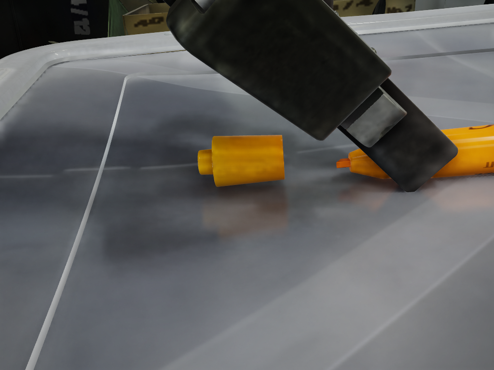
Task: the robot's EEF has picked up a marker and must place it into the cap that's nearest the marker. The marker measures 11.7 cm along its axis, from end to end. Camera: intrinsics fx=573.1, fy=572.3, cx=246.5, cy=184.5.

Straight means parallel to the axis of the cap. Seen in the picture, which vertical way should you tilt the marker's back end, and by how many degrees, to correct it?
Down, 2°
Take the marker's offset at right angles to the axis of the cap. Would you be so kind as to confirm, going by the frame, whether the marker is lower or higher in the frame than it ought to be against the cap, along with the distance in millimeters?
Lower, 3.6 mm
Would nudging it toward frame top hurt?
No
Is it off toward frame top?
No
